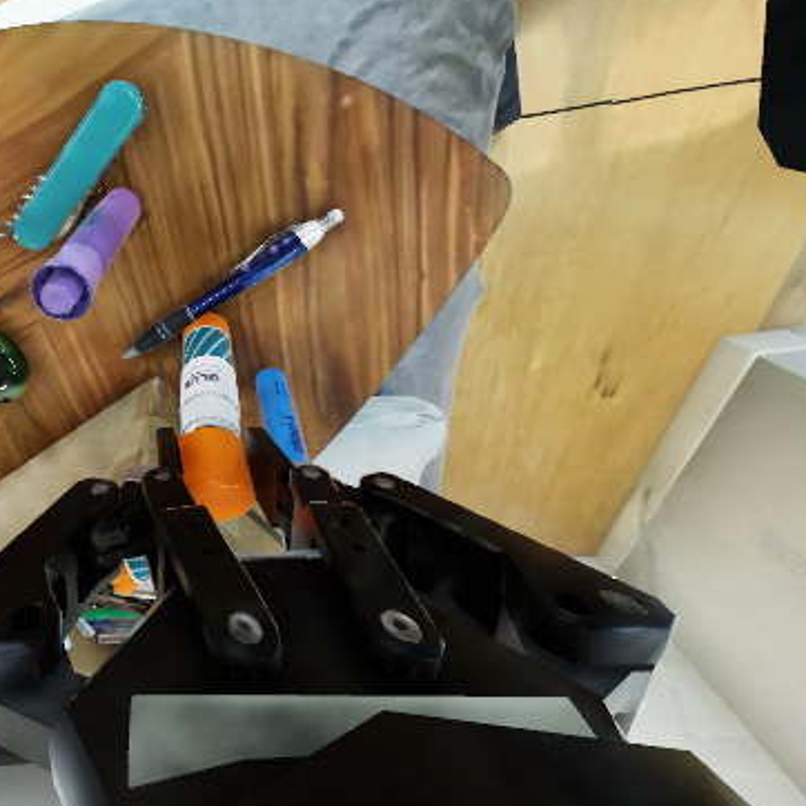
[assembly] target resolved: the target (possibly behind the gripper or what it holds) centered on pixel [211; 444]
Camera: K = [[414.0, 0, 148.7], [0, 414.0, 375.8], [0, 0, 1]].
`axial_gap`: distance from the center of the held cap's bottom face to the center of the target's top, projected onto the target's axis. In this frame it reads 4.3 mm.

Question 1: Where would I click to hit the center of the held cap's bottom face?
[207, 448]
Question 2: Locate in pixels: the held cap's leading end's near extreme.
[207, 426]
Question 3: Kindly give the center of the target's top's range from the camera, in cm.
17.6 cm
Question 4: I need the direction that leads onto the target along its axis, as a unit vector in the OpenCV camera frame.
[0.11, -0.56, 0.82]
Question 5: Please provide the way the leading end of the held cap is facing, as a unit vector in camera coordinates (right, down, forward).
[-0.03, -0.68, 0.73]
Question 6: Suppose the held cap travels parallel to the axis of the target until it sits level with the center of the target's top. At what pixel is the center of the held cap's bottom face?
[207, 441]
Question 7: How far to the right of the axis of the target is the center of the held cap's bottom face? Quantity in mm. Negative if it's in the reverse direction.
-1.7
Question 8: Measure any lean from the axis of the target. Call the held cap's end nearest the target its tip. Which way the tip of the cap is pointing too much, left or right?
It points too much to the left.
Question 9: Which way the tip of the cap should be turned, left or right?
It should be turned to the right.
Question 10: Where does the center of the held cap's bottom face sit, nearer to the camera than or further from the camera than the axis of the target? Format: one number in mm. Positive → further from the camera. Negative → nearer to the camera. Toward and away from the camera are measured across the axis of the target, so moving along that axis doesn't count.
-1.7
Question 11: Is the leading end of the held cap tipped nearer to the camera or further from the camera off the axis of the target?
Nearer
